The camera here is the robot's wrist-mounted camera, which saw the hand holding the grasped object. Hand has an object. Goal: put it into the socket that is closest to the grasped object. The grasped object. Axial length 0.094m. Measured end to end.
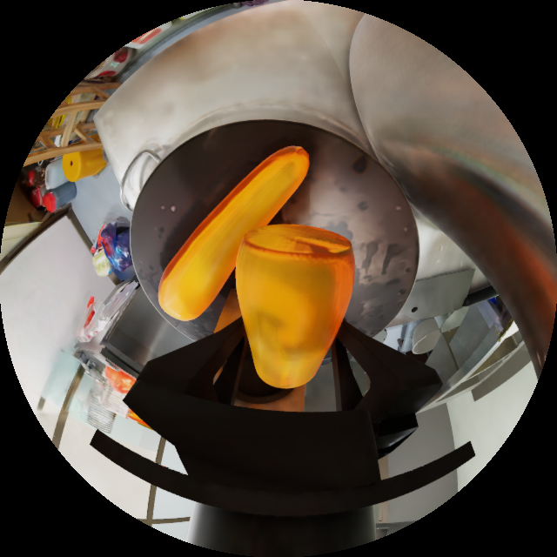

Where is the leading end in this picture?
[287, 364]

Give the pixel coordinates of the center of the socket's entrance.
[261, 369]

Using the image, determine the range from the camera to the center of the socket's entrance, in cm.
15.7 cm

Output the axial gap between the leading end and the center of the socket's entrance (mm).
12.4

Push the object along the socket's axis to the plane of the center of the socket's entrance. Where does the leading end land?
[286, 370]

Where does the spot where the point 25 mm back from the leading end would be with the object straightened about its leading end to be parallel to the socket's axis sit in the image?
[289, 348]

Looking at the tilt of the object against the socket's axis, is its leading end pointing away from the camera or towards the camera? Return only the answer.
towards

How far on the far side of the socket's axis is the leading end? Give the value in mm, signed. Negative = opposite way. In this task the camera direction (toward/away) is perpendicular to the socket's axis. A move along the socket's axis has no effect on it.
-1.0

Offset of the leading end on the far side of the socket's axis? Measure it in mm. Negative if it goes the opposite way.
-1.0

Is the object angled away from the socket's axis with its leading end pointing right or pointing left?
left

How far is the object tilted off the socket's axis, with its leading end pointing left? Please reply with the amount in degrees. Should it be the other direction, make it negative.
+1.5
